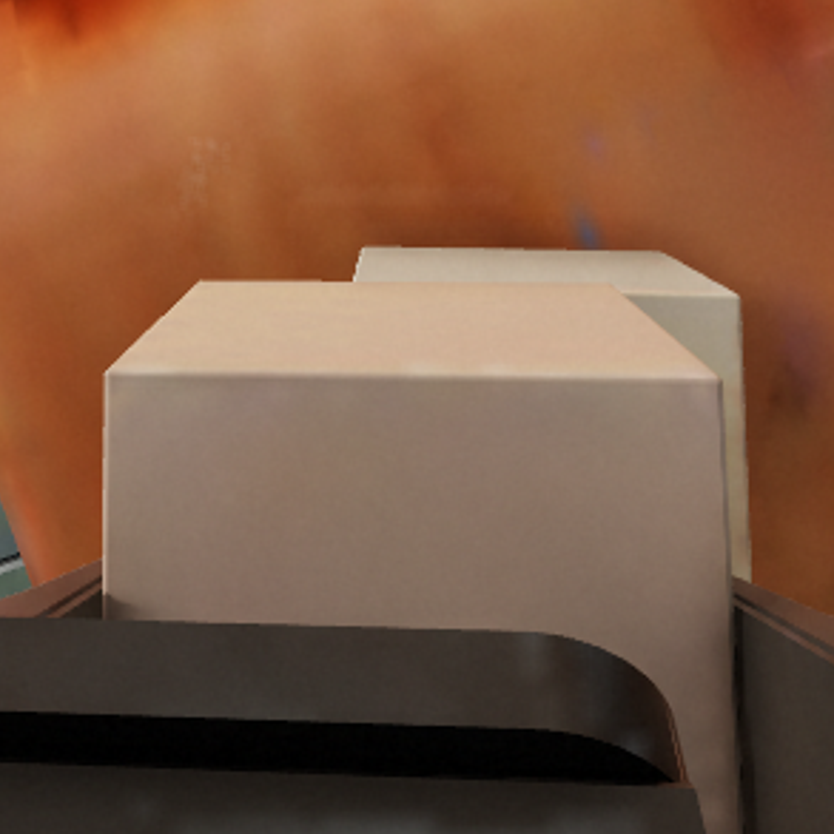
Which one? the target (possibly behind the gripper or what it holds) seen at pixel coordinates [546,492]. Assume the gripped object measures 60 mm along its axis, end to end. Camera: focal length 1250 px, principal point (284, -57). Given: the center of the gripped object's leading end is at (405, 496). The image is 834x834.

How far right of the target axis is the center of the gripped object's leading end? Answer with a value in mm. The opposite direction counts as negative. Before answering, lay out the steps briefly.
Leading end at (405, 496), target at (546, 492)
Gap along the axis ≈ 15.4 mm
Pushed straight on, it lands at (405, 465)
Its miss has a component of 133.5 px left
Scale that way ≈ 6.64 px/mm
Offset = 133.5 / 6.64 = 20.1 mm
=> -20.1
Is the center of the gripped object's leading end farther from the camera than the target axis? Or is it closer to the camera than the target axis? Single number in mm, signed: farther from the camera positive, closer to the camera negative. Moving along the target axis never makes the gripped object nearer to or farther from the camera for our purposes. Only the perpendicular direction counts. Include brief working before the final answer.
Leading end at (405, 496), target at (546, 492)
Gap along the axis ≈ 15.4 mm
Pushed straight on, it lands at (405, 465)
Its miss has a component of 49.7 px closer to the camera
Scale that way ≈ 6.98 px/mm
Offset = 49.7 / 6.98 = 7.1 mm
=> -7.1
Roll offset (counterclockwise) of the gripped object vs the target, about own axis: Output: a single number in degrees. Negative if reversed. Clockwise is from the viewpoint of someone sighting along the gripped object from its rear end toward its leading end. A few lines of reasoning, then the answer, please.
Across its leading end, its midline runs from (197, 492) to (619, 500)
Matched to the target, that would run from (197, 489) to (619, 503)
So it's rolled about 1° counterclockwise
=> 1
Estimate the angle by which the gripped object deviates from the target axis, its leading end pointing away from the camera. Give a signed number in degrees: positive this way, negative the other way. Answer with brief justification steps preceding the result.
If it were straight, the gripped object would be seen about 16° from end-on
It's seen about 17° from end-on
Its rear end leans 17 - 16 = 1° farther from the camera, so its leading end points closer to the camera
=> -1
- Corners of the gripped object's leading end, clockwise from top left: (198, 280), (611, 282), (628, 728), (197, 713)
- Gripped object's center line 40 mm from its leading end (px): (410, 613)
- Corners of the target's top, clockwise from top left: (348, 285), (743, 293), (759, 714), (348, 693)
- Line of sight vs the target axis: 17°
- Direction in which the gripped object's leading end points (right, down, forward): [0.08, 0.12, 0.99]
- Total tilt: 1°
